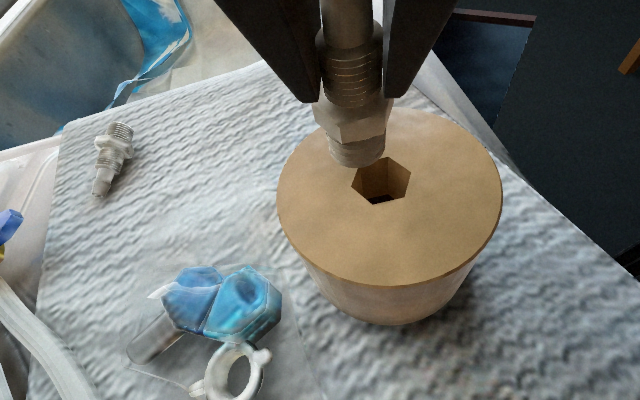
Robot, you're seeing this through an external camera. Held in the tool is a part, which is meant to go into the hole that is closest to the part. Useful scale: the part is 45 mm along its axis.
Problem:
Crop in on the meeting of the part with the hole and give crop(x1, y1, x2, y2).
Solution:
crop(130, 0, 520, 390)
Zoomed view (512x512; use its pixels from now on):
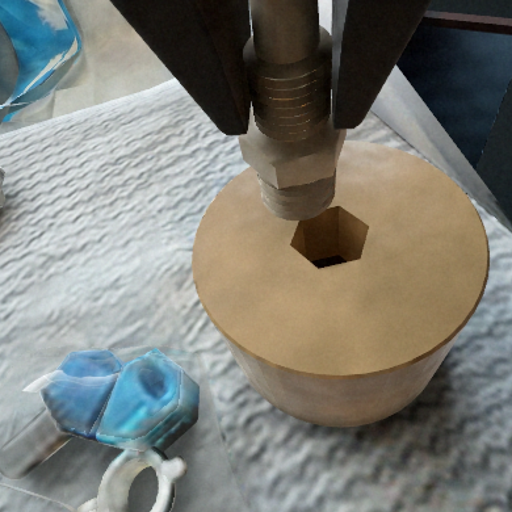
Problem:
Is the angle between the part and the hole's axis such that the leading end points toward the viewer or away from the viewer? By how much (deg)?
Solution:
6.3° away
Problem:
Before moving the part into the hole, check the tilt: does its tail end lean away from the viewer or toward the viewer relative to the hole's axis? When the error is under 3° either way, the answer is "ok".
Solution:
Toward
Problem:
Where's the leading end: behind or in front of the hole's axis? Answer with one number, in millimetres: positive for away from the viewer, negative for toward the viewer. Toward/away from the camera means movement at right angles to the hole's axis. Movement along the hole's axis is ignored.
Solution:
-2.1
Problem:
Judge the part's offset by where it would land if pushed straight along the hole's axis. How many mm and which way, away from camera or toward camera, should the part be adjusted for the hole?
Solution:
2.1 mm away from the camera.
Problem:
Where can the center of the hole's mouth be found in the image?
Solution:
(329, 235)
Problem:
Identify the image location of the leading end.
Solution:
(297, 192)
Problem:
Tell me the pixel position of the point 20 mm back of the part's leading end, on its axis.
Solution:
(291, 104)
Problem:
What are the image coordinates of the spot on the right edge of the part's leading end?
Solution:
(335, 189)
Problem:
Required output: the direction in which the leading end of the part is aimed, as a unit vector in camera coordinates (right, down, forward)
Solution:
[0.15, 0.45, 0.88]
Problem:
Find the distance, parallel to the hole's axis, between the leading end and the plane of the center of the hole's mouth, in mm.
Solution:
16.9 mm
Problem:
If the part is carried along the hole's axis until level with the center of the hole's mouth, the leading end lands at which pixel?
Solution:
(304, 245)
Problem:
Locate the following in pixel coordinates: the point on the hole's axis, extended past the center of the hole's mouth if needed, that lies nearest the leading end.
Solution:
(328, 180)
